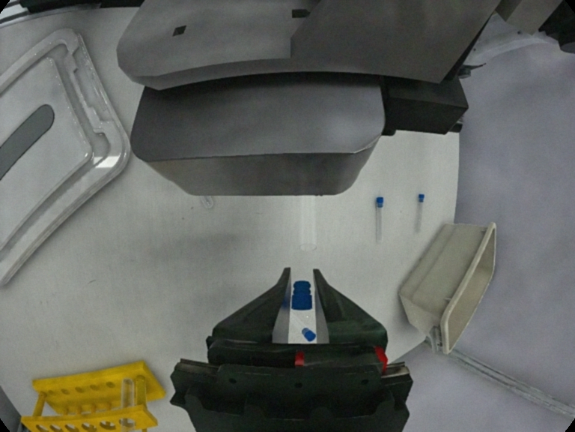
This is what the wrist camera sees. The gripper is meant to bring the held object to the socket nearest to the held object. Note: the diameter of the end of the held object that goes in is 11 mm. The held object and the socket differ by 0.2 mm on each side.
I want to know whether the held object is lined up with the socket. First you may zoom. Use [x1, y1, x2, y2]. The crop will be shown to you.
[250, 230, 360, 340]
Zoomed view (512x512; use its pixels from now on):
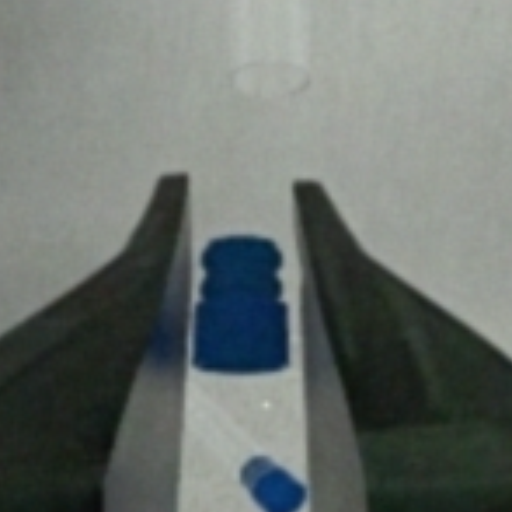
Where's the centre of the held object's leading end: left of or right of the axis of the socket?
Left
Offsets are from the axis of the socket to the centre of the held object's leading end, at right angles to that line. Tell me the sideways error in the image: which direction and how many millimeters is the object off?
Left, 3.8 mm
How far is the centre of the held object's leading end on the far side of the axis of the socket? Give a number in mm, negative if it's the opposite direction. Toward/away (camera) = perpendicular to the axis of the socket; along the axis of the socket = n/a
-4.6
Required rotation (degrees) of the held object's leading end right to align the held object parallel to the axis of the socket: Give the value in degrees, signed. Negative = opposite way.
0
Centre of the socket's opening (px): [269, 80]
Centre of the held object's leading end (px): [241, 244]
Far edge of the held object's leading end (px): [242, 254]
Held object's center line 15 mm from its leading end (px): [240, 354]
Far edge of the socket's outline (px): [269, 96]
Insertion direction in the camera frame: [0.04, -0.84, 0.53]
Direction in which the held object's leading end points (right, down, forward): [0.03, -0.86, 0.51]
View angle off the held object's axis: 75°
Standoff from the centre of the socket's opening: 26.4 mm
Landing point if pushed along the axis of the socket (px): [243, 67]
